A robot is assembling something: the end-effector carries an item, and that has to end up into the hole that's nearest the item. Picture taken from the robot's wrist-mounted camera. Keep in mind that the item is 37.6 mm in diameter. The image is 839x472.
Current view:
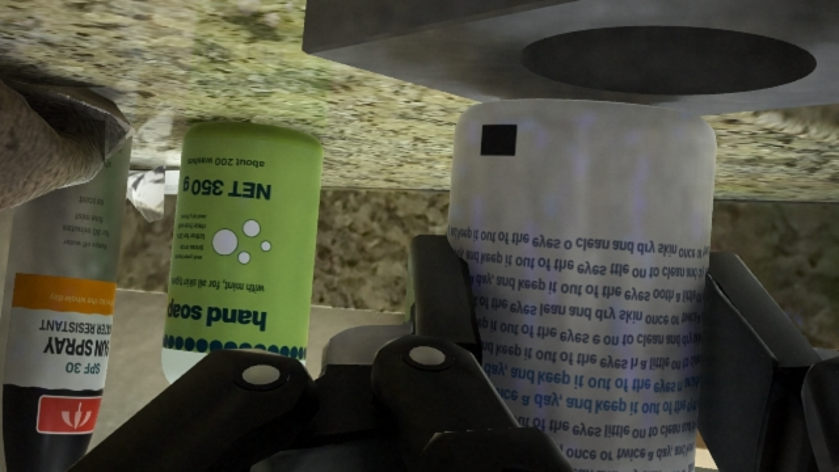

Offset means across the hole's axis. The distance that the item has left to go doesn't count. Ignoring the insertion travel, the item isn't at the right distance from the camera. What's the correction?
Bring it closer to the camera.
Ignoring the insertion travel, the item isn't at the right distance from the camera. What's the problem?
It's too far from the camera.
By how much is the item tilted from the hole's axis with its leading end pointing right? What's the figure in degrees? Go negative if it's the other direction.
0
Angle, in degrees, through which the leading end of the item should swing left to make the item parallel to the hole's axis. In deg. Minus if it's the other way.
0
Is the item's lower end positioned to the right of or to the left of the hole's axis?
Left
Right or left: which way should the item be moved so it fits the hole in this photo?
right
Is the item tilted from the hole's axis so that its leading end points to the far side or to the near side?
Near side
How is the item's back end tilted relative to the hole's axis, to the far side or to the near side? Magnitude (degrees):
6 deg to the far side
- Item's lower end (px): (584, 111)
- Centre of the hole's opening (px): (662, 64)
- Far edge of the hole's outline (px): (656, 94)
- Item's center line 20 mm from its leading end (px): (574, 246)
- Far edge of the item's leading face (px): (587, 122)
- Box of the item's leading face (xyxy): [463, 96, 711, 123]
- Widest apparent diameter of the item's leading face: 248 px
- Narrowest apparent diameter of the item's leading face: 24 px
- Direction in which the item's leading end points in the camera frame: [0.07, -1.00, 0.01]
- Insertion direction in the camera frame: [0.09, -0.99, 0.11]
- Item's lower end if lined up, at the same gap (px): (660, 95)
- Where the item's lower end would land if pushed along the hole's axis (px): (586, 82)
